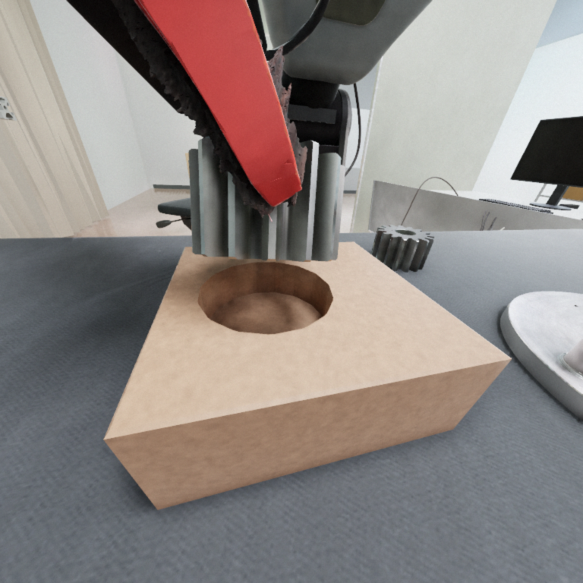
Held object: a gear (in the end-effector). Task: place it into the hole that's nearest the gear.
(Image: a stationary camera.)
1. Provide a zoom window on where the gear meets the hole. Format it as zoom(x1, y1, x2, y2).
zoom(140, 150, 430, 440)
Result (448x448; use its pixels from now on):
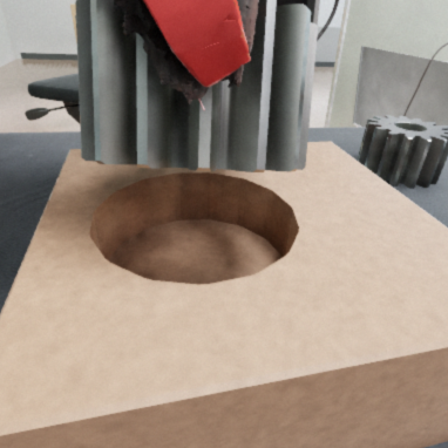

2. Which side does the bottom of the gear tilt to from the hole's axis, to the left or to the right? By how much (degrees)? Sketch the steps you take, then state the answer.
Bottom at x=197, y=163
10 mm back along its center line: x=198, y=111
If it were straight, that would be at x=197, y=113
The difference has a component of 1.5 px to the right
At about 5.29 px/mm, that's 1.5 / 5.29 = 0.3 mm
Its top leans asin(0.3 / 10) = 2° that way, so its bottom points to the left
Final answer: 2° left

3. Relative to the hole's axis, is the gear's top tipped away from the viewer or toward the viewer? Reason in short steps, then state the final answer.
If it were straight, the gear would be seen about 67° from end-on
It's seen about 87° from end-on
Its top leans 87 - 67 = 20° away from the viewer, so its bottom points toward the viewer
Final answer: Away

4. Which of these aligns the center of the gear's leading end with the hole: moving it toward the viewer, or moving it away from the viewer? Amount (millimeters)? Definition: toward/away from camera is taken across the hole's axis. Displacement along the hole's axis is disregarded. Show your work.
Bottom at x=197, y=163, hole at x=197, y=214
Gap along the axis ≈ 12.2 mm
Pushed straight in, it lands at x=197, y=215
Its miss has a component of 0.8 px toward the viewer
Scale that way ≈ 2.38 px/mm
Offset = 0.8 / 2.38 = 0.3 mm
Final answer: 0.3 mm away

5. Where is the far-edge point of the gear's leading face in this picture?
x=196, y=159

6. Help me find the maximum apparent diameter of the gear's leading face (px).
223

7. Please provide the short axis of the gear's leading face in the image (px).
12

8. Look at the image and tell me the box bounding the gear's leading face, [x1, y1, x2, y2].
[81, 157, 304, 172]

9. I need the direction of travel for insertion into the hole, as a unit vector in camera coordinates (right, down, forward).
[-0.06, 0.85, 0.53]

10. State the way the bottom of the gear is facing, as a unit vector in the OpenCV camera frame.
[-0.05, 0.98, 0.20]
